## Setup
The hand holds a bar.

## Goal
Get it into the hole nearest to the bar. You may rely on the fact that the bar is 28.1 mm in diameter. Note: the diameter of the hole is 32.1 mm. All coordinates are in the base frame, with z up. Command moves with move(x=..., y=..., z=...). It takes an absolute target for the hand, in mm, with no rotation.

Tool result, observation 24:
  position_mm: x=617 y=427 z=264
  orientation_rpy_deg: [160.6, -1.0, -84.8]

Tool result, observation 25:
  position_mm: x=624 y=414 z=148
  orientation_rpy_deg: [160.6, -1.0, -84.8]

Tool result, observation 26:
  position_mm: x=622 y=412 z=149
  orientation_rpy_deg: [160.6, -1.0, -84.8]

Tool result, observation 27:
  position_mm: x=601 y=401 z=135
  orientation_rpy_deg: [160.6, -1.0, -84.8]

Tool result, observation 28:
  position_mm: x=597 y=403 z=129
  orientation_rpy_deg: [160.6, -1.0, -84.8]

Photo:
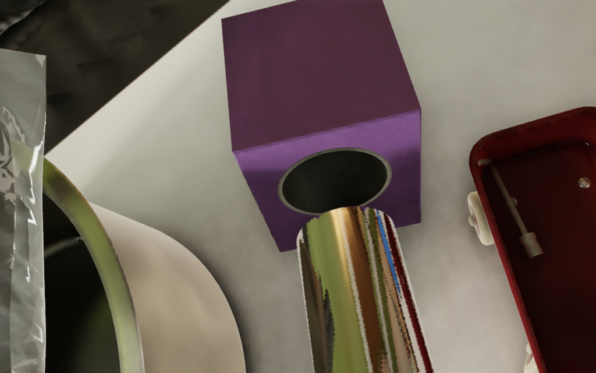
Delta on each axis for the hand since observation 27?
x=-4 y=2 z=-6
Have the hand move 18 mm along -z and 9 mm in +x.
move(x=606, y=403, z=111)
